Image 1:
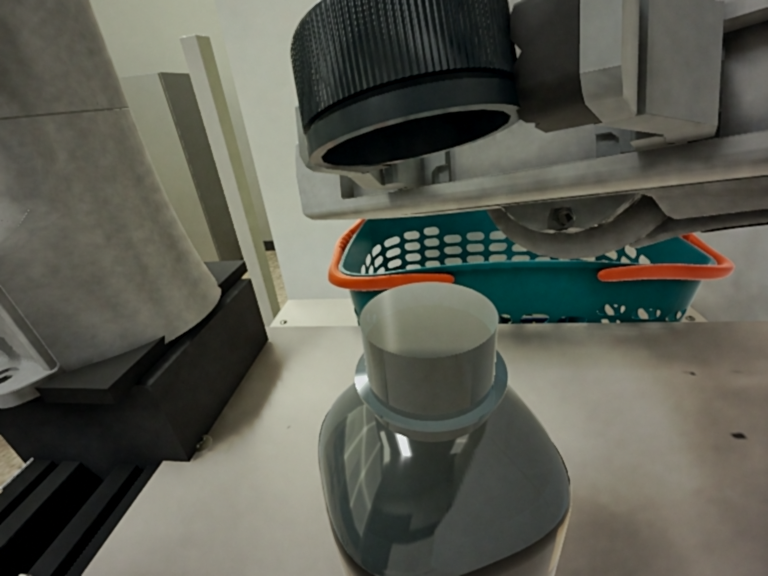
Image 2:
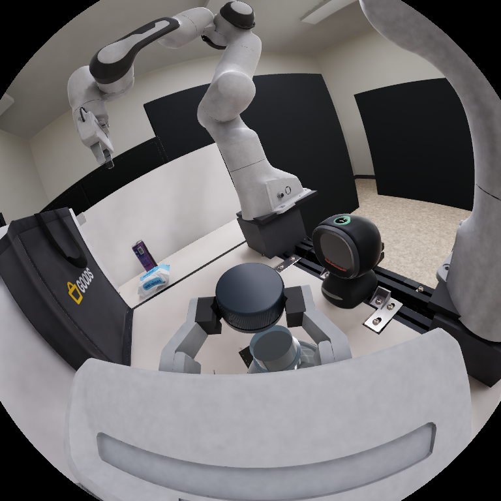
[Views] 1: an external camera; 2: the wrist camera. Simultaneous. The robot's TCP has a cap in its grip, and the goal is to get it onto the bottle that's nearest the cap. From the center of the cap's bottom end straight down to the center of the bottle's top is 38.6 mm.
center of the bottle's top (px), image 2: [270, 342]
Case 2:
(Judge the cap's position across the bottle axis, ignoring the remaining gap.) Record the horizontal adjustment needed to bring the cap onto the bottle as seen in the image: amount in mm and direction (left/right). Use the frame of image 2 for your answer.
1 mm left
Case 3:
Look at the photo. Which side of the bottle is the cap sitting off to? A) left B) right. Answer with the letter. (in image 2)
B
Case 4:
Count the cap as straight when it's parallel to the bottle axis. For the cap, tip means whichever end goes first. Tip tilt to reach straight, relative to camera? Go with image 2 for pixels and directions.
15° toward the camera.
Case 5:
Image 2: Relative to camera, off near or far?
Far
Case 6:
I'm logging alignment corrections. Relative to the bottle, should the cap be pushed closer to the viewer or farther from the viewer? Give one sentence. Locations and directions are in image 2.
It should be pushed closer to the viewer.
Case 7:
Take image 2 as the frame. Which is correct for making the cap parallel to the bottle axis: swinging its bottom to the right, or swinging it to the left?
right
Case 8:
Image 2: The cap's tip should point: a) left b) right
b
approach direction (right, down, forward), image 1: [0.09, 0.88, 0.47]
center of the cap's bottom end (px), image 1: [413, 143]
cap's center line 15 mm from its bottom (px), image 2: [249, 289]
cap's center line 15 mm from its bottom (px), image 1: [398, 57]
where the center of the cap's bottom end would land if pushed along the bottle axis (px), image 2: [270, 340]
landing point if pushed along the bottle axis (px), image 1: [422, 317]
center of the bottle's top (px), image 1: [427, 313]
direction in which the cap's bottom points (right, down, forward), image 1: [0.19, 0.97, 0.17]
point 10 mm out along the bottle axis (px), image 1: [425, 276]
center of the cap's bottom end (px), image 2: [252, 305]
